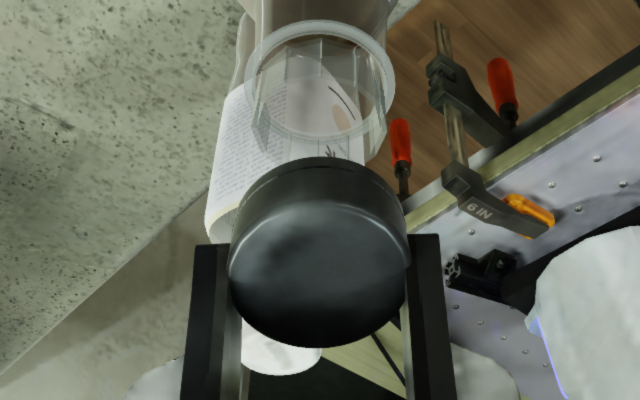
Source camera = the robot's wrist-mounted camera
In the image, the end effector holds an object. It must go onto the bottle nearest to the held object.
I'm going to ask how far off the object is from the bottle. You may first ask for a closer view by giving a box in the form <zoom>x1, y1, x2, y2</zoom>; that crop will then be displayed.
<zoom>150, 30, 510, 390</zoom>
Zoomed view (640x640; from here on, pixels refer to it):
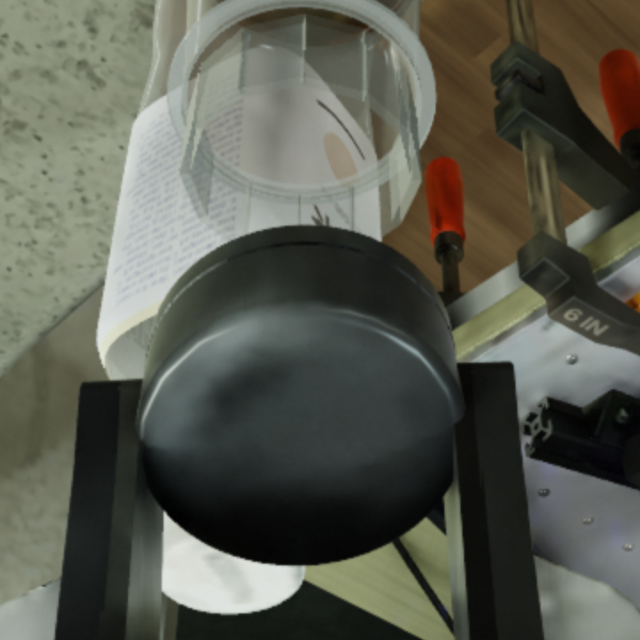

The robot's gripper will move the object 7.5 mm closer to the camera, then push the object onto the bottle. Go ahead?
No. Swing the object's tail end 15.6 deg farther from the camera, pivoting on its leading end. Then make that move, and guide it straight on.
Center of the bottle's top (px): (301, 177)
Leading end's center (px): (300, 357)
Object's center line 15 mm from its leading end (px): (299, 430)
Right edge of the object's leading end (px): (453, 361)
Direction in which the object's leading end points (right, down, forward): [0.01, -0.52, 0.85]
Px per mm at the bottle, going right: 7.3
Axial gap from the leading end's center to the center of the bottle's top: 25.8 mm
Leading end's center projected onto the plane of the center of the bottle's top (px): (303, 218)
